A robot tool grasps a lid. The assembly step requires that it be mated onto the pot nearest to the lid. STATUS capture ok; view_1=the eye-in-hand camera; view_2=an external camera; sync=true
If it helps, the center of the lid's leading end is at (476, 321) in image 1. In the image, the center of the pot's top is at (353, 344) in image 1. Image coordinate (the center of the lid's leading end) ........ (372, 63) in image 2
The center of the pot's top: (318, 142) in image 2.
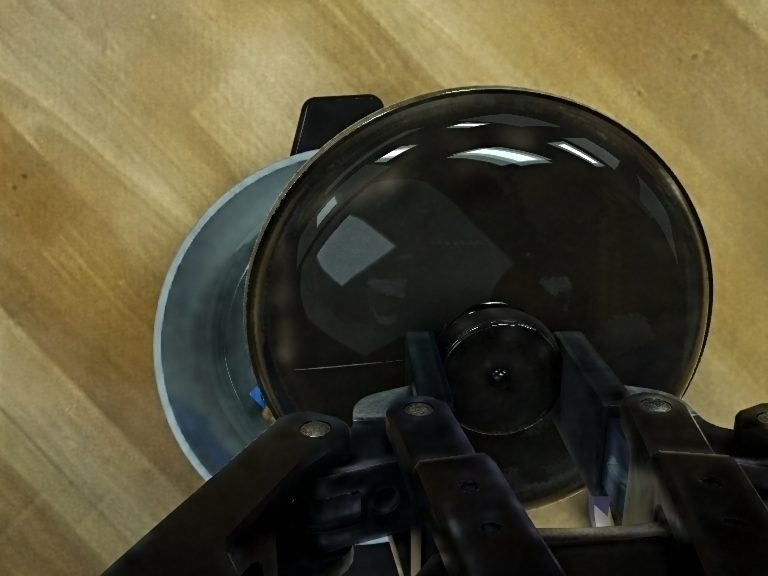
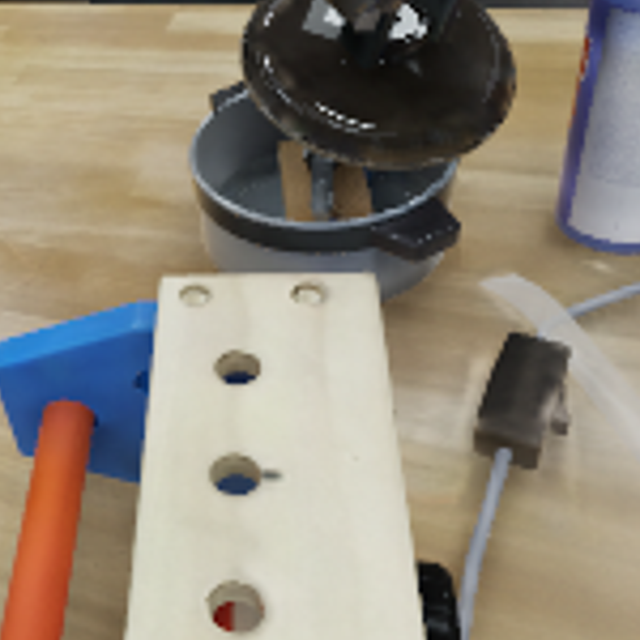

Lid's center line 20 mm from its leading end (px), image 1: (489, 355)
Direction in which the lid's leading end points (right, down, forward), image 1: [-0.03, -0.37, 0.93]
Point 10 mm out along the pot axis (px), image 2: (318, 126)
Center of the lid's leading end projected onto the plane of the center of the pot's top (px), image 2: (371, 111)
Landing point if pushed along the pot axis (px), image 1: (464, 320)
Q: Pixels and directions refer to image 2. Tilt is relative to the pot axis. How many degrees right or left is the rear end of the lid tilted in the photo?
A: 14° right.
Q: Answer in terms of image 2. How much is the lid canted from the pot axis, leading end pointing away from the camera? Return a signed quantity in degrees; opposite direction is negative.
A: +19
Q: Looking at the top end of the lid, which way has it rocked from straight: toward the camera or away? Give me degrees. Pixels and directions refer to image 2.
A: Toward the camera, 19°
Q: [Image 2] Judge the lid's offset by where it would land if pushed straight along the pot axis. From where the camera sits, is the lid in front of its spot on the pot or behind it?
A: behind
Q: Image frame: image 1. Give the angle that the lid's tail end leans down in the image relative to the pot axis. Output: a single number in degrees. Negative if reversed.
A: +23
